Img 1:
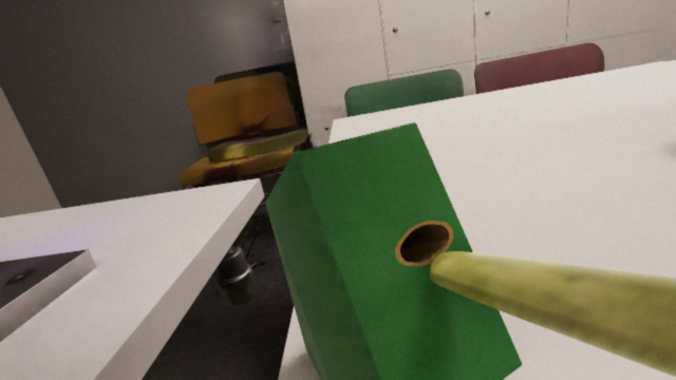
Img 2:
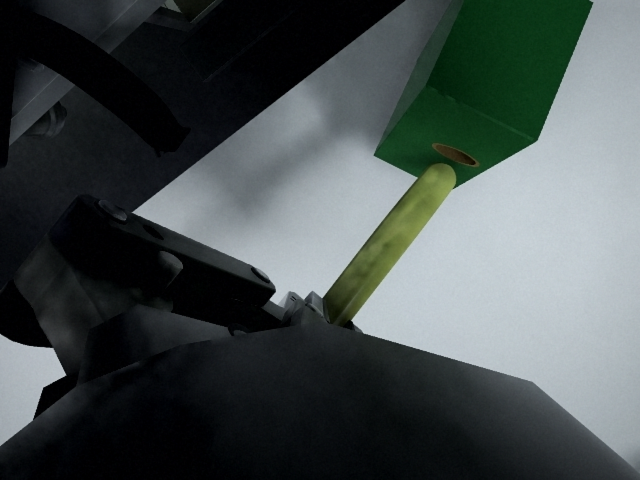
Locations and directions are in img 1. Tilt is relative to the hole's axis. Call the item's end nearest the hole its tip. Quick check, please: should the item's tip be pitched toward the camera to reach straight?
Yes

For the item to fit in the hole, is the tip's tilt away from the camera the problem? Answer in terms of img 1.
Yes

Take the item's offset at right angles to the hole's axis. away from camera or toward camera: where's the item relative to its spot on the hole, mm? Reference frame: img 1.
away from camera, 2.5 mm

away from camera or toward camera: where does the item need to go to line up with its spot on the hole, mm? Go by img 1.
toward camera, 2.5 mm

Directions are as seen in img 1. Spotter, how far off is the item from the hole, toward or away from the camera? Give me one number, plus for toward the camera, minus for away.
-2.5 mm

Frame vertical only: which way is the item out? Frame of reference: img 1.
Toward the bottom

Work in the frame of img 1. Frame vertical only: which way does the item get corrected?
Toward the top

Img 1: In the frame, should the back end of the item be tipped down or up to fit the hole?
up
